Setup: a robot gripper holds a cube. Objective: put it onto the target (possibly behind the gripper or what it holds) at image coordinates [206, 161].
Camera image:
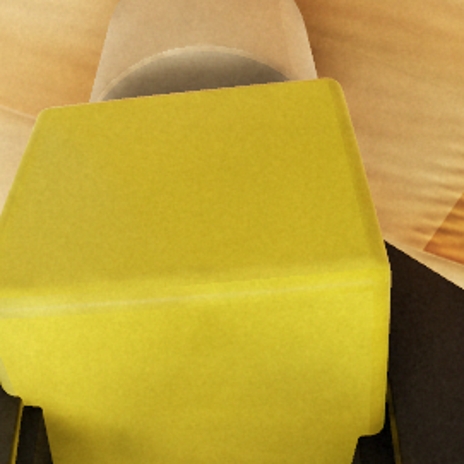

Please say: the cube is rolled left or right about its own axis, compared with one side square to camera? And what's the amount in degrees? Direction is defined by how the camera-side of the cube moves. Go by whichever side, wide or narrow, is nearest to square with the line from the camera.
Left, 8.2°
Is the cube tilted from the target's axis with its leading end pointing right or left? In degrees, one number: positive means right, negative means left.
0.4
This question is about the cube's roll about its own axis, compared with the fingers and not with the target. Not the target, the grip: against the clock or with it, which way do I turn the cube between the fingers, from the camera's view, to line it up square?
with
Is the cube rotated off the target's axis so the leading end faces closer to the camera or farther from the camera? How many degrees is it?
Farther, 1.3°
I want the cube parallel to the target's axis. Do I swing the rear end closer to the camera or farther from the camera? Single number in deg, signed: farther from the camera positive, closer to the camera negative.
1.3
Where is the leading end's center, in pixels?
(205, 213)
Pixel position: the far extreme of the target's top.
(204, 258)
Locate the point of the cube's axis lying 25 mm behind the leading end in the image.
(199, 397)
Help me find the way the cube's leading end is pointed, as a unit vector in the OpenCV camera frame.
[0.06, -0.56, 0.83]
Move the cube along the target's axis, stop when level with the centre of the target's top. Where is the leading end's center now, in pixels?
(205, 161)
